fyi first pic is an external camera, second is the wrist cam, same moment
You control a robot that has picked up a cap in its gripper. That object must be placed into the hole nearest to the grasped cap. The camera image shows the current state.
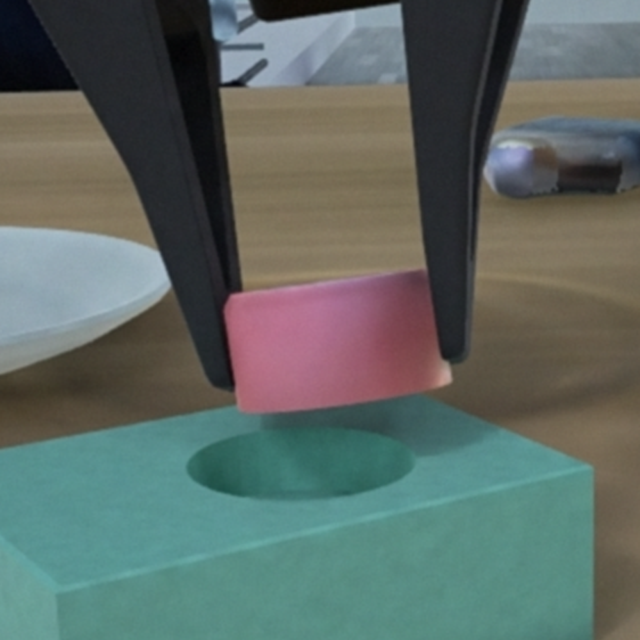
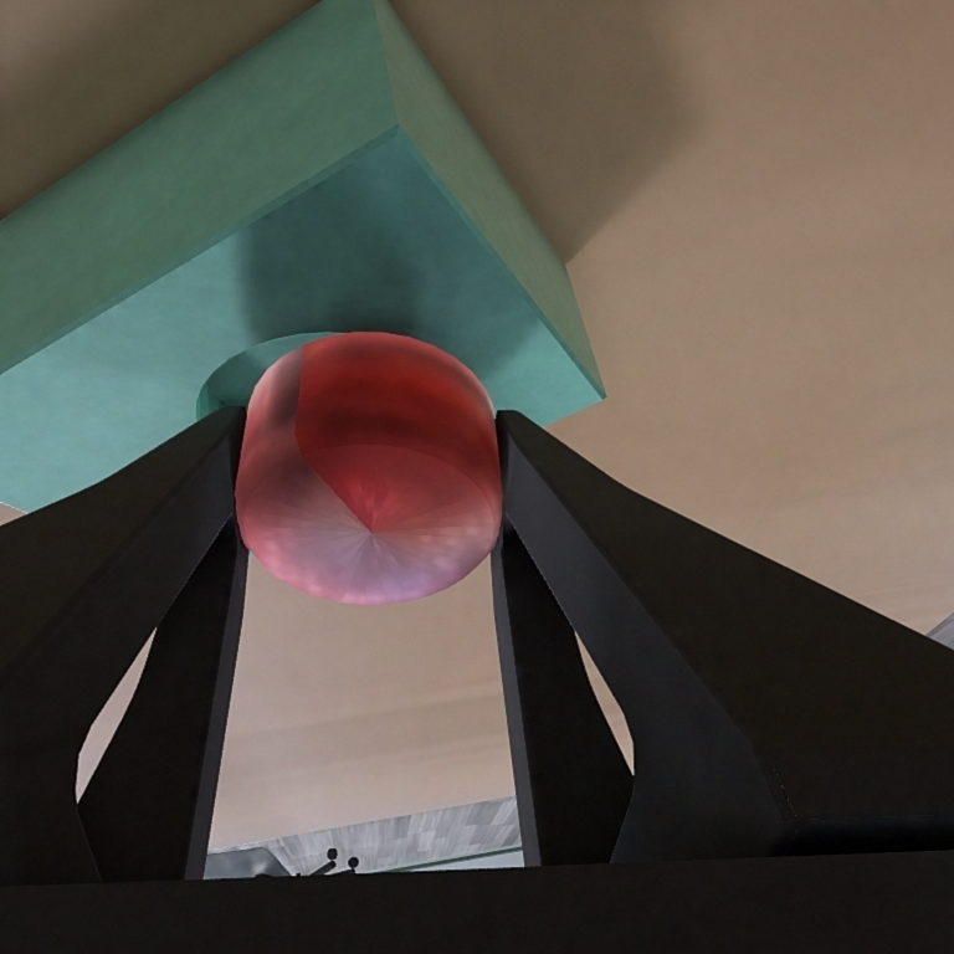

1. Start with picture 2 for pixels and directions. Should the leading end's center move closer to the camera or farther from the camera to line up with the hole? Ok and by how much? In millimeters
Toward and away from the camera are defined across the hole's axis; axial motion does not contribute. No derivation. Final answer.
Farther, 6.1 mm
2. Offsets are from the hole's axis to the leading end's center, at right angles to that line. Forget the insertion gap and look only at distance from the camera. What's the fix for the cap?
Move it away from the camera.
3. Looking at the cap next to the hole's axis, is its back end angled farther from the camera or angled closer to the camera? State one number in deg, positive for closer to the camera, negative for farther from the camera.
11
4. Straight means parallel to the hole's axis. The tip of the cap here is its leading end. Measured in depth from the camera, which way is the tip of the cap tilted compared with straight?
Away from the camera
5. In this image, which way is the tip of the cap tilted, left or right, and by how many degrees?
Right, 6 degrees
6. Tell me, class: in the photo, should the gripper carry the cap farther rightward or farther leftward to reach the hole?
It should carry it farther leftward.
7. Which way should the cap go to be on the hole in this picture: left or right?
left
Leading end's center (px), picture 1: [345, 395]
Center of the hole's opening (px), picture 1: [301, 461]
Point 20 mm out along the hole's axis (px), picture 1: [296, 329]
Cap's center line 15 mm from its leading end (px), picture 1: [331, 295]
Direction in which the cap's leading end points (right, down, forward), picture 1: [0.14, 0.99, 0.08]
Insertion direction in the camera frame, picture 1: [0.02, 0.96, 0.27]
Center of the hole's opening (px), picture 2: [322, 413]
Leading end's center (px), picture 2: [373, 431]
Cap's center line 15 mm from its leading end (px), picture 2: [372, 518]
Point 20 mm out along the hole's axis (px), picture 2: [335, 538]
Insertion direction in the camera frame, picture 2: [-0.18, -0.84, 0.51]
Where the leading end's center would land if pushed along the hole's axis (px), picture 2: [366, 381]
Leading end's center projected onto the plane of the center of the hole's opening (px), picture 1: [347, 447]
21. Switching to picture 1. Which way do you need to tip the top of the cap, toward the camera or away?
toward
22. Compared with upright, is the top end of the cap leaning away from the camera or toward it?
away
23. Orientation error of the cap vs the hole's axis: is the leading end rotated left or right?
Right
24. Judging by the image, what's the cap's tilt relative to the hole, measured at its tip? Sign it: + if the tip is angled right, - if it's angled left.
6°
